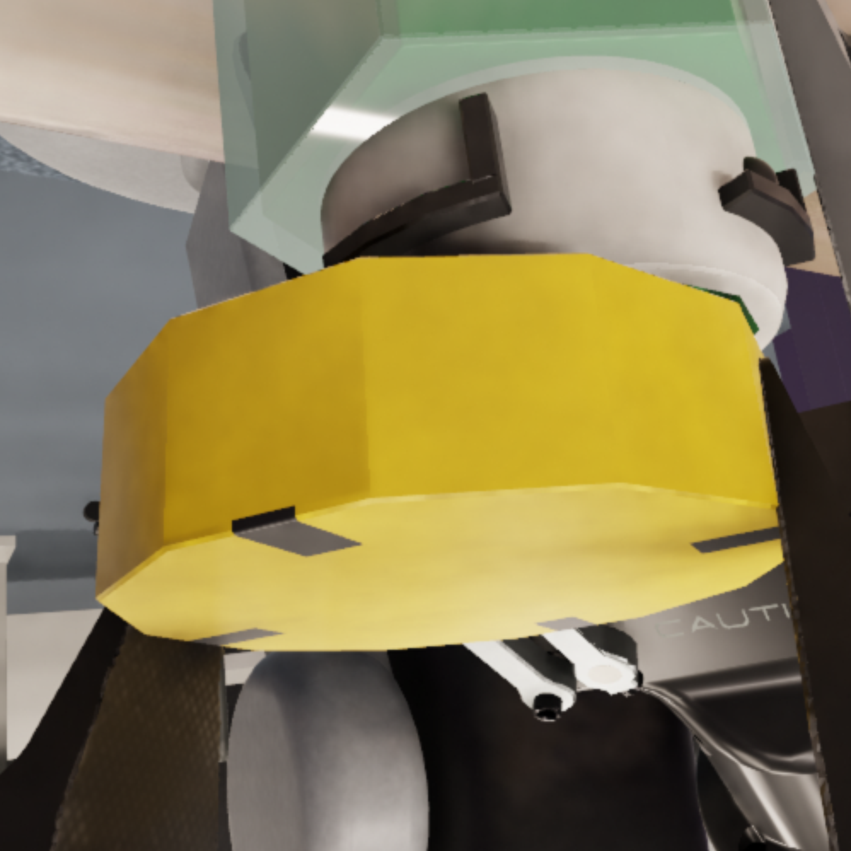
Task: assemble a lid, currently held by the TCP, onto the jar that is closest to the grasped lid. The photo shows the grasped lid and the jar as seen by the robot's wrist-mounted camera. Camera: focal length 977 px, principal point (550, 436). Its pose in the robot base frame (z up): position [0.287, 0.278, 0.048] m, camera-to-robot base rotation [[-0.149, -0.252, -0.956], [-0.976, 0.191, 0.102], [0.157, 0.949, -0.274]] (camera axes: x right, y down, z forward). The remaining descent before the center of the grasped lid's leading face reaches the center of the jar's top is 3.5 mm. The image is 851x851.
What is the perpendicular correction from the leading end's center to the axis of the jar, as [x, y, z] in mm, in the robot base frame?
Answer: [-2.5, -11.9, 0.0]
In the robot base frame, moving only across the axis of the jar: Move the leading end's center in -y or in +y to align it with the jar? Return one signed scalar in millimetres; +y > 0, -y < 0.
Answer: -12
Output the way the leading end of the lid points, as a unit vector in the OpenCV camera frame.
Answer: [-0.11, -0.93, 0.34]
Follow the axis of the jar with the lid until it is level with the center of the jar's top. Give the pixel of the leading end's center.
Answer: (448, 381)
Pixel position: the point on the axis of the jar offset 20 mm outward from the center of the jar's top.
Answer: (601, 559)
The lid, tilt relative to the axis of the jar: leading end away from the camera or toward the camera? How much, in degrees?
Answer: 4° away
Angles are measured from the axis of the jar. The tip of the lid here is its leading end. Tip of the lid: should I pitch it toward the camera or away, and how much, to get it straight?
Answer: Toward, 4°
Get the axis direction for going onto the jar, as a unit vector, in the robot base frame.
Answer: [0.00, 0.00, -1.00]
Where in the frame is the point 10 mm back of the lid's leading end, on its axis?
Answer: (460, 510)
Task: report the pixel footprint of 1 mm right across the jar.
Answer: 9.8
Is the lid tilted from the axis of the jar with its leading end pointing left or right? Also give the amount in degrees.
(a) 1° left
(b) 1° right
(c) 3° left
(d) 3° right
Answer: d
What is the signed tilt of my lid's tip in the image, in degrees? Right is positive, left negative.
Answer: 3°
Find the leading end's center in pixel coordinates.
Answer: (452, 414)
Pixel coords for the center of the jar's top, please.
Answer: (567, 366)
